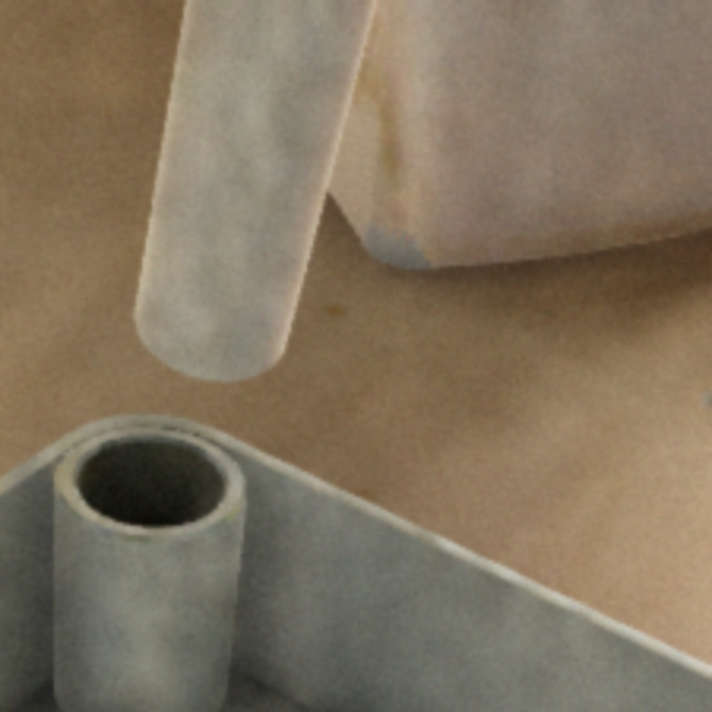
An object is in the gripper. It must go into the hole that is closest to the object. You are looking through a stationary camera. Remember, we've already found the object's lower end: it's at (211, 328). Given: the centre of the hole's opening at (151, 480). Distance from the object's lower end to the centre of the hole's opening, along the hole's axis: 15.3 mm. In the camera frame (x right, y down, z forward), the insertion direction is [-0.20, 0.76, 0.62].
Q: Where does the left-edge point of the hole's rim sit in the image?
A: (76, 474)

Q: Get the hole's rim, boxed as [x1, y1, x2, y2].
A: [76, 437, 224, 525]

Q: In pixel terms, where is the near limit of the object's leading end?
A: (206, 383)

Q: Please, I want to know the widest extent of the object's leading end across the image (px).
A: 154 px

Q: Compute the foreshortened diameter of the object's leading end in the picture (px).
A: 104 px

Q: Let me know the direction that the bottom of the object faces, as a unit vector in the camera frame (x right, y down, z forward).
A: [-0.31, 0.60, 0.74]

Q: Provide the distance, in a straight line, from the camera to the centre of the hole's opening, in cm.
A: 14.7 cm

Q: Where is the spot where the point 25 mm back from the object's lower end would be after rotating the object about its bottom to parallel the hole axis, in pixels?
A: (232, 33)

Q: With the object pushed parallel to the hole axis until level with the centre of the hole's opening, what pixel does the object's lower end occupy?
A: (200, 478)

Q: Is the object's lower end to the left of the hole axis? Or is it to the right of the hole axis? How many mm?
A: right, 4.1 mm

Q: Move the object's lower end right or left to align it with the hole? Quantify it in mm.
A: left, 4.1 mm

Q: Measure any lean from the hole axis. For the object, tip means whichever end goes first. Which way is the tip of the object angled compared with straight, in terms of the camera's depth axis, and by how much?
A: Away from the camera, 12°

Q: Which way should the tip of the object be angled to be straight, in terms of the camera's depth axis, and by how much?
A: Toward the camera, 12°

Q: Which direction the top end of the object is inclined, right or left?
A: It is inclined to the right.

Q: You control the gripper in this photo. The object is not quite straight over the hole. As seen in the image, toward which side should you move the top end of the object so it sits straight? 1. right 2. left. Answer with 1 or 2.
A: 2

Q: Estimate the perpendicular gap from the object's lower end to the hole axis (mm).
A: 4.1 mm
